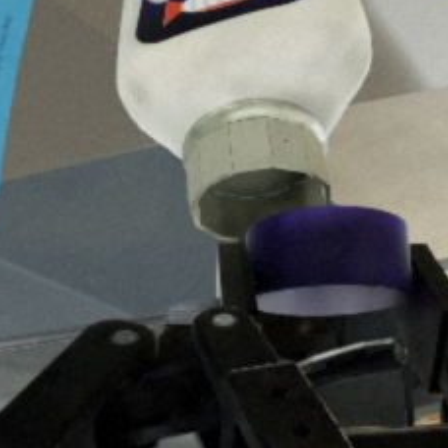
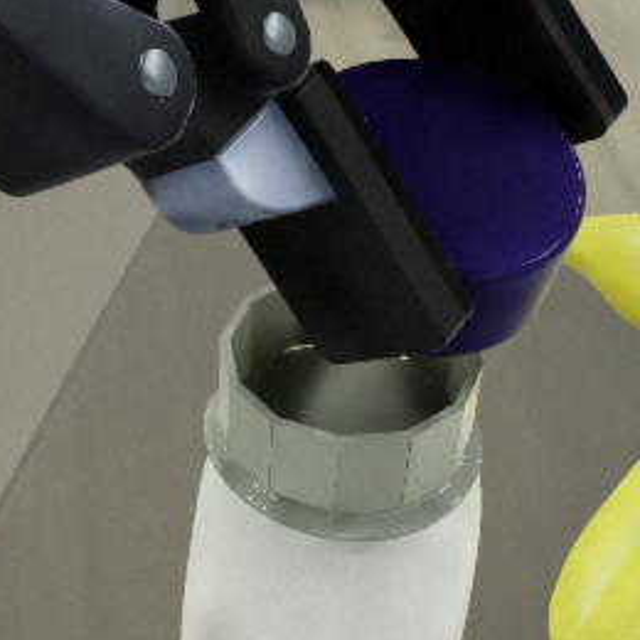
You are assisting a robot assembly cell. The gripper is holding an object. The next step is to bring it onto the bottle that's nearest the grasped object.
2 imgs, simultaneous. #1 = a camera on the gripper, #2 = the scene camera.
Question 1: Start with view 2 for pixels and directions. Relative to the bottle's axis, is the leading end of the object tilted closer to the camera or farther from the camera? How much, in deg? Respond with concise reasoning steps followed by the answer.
Leading end at [400, 242]
10 mm back along its center line: [421, 196]
If it were straight, that would be at [407, 186]
The difference has a component of 7.2 px closer to the camera
At about 4.41 px/mm, that's 7.2 / 4.41 = 1.6 mm
Its rear end leans asin(1.6 / 10) = 9° that way, so its leading end points farther from the camera
So: 9° farther

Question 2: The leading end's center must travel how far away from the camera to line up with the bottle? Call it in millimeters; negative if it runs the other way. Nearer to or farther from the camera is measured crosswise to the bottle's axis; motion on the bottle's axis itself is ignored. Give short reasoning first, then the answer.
View 2: leading end at [400, 242], bottle at [350, 349]
View 1: leading end at [325, 231], bottle at [261, 207]
Let g be the gap along the axis, d the offset away from view 2's camera, and s the offset to the right in view 2
s ≈ 5.4 mm
In view 2 it looks 15.9 mm out along the axis: 0.73 g + 0.68 d - 0.01 s = 15.9
In view 1 it looks 15.1 mm across the axis (right is positive): 0.96 d + 0.28 s = 15.1
Solving: g = 8.7 mm, d = 14.2 mm
So: -14.2

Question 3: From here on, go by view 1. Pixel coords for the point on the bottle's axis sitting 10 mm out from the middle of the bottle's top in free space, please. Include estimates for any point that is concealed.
[265, 241]

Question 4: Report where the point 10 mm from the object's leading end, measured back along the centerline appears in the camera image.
[327, 271]

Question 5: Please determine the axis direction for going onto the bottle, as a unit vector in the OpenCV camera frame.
[-0.06, -0.83, 0.55]

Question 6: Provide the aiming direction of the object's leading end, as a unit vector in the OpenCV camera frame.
[0.01, -0.94, 0.33]

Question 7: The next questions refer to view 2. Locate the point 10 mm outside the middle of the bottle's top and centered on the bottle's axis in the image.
[355, 296]

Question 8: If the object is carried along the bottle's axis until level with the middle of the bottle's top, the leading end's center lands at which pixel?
[395, 288]

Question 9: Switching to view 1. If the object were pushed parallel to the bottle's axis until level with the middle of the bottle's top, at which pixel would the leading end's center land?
[320, 202]
